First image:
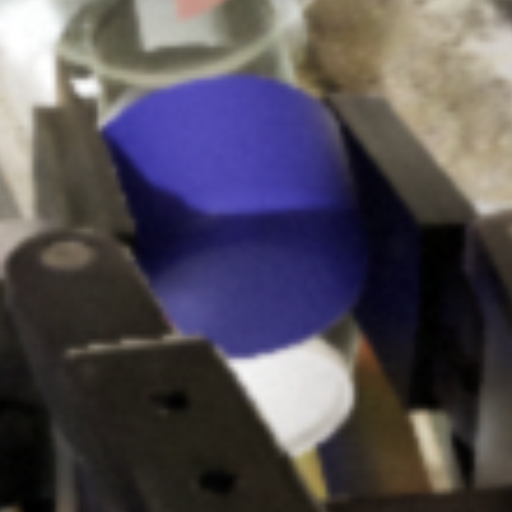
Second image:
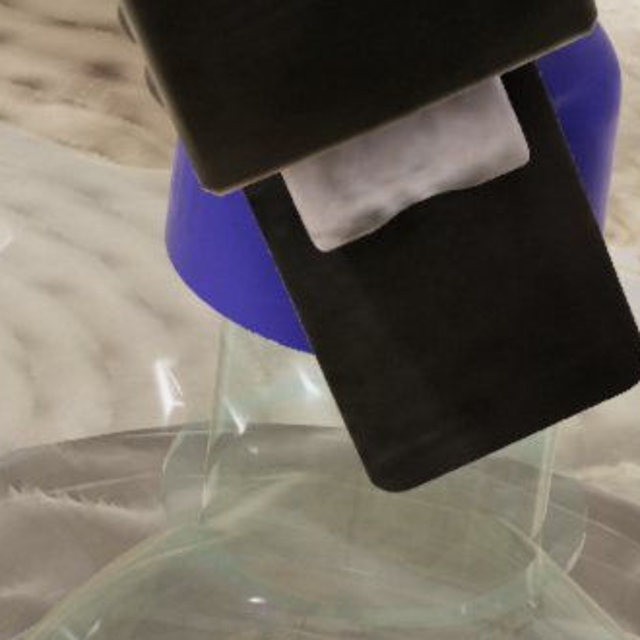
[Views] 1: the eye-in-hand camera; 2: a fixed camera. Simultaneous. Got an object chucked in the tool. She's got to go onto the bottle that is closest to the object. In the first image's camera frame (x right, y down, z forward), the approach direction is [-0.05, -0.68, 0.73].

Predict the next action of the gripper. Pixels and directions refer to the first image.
Move the object 2 mm away from the camera. Then slide it straight on.
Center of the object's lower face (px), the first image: [211, 161]
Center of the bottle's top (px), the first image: [203, 130]
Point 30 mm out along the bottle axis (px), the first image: [245, 335]
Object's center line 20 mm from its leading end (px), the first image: [241, 302]
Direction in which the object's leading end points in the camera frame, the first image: [-0.06, -0.69, 0.72]
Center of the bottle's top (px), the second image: [395, 335]
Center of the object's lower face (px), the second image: [379, 258]
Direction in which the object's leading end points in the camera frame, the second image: [-0.10, 0.83, 0.55]
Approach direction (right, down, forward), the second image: [-0.09, 0.82, 0.56]
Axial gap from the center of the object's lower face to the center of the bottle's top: 7 mm
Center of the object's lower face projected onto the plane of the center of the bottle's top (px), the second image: [369, 338]
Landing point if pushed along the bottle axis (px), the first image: [202, 119]

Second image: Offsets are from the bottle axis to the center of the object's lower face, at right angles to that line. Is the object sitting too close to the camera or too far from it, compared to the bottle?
Too close

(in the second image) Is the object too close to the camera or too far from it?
Too close
